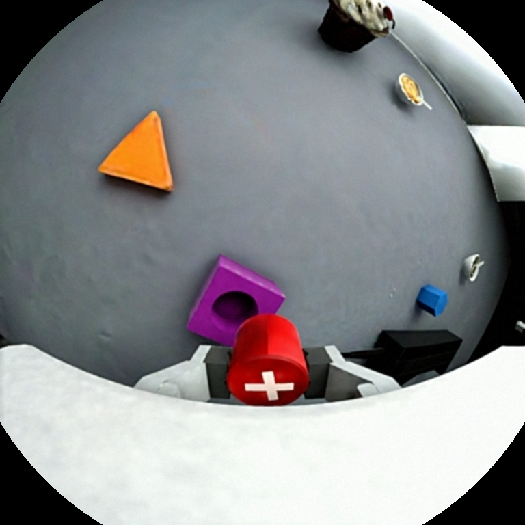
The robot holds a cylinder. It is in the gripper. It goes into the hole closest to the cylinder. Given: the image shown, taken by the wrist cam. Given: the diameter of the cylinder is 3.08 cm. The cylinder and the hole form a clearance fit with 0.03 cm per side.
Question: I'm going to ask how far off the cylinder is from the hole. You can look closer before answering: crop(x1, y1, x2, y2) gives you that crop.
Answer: crop(190, 230, 370, 410)
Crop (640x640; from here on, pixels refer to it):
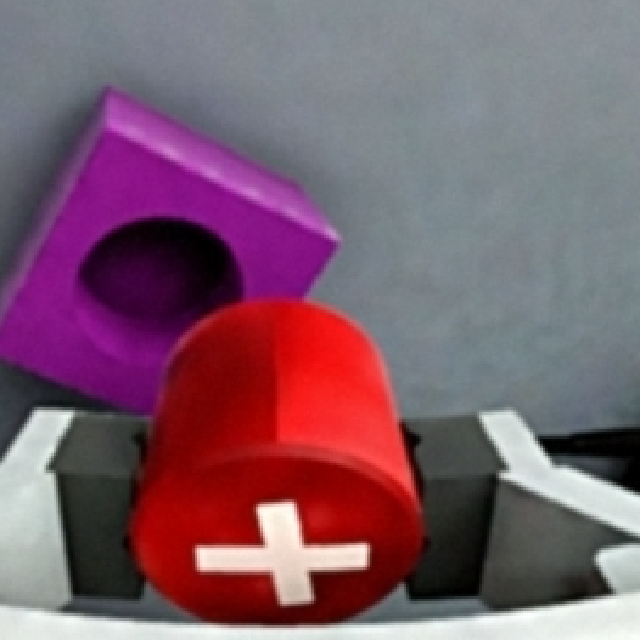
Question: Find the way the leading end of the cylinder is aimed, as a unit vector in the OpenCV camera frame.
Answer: [0.01, -0.25, 0.97]
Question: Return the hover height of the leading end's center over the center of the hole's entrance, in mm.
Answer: 39 mm
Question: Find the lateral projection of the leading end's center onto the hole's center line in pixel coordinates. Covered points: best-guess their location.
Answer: (184, 425)
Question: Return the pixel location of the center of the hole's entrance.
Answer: (159, 295)
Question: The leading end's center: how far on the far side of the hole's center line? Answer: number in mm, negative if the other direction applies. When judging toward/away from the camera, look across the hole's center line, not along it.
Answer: -2
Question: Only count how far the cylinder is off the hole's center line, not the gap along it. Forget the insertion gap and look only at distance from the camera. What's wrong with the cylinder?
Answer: Too close to the camera.
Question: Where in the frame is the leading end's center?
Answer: (274, 392)
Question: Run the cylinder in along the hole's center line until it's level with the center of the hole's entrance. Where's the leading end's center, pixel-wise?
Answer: (227, 270)
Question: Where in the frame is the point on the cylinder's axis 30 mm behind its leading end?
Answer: (276, 550)
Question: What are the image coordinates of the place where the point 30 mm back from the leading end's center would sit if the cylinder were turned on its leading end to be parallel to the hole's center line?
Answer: (336, 546)
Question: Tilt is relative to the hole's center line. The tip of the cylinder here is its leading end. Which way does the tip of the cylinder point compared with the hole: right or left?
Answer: Right
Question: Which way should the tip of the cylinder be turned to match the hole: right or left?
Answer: Left
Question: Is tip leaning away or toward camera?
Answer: away
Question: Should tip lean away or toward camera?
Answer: toward
